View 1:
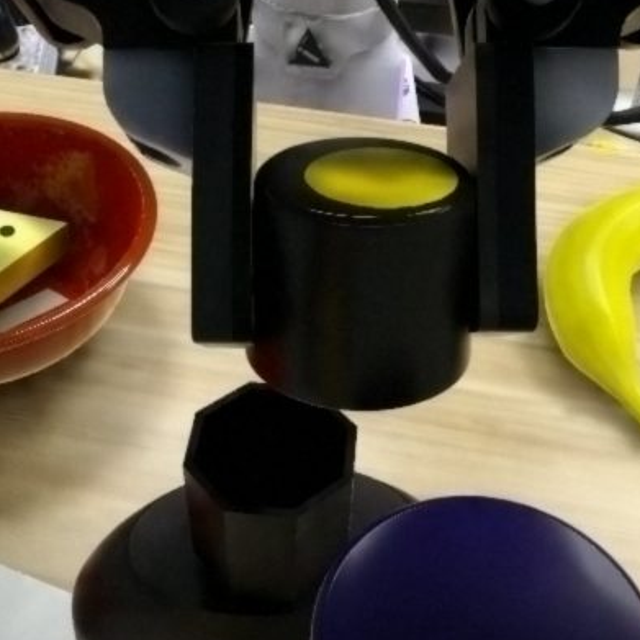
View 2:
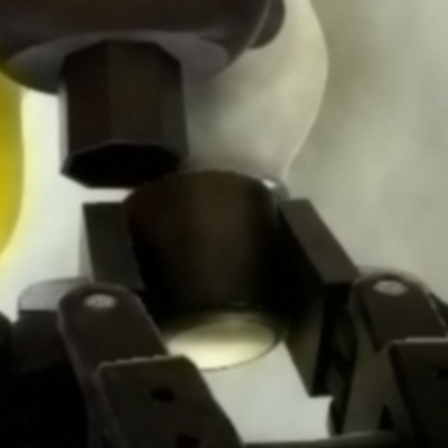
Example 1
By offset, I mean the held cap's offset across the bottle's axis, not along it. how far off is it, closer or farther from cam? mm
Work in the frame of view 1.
farther, 7.3 mm
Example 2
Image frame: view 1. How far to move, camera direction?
7.3 mm toward the camera.
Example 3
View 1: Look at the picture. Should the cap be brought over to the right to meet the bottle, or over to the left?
left
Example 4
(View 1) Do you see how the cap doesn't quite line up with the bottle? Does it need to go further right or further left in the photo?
It needs to go further left.
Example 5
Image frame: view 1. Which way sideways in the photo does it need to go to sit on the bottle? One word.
left
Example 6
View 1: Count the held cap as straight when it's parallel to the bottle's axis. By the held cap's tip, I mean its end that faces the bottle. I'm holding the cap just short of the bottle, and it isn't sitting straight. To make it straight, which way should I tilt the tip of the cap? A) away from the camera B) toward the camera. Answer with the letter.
A
